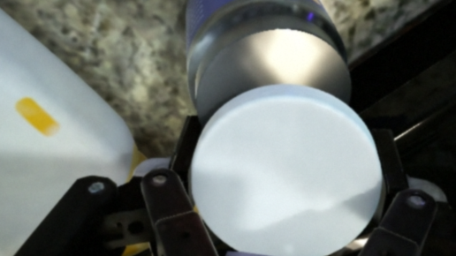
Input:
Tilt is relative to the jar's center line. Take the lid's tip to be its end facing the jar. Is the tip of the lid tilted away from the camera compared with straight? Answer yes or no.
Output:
yes

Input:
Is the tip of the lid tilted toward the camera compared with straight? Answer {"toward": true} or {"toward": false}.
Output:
{"toward": false}

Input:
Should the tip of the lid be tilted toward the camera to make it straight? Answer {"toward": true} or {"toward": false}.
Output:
{"toward": true}

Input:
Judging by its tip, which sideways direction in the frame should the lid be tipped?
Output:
Left

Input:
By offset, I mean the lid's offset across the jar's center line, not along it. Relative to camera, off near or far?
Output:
Far

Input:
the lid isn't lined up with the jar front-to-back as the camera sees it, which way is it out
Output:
back, away from the camera

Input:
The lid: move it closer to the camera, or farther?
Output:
Closer
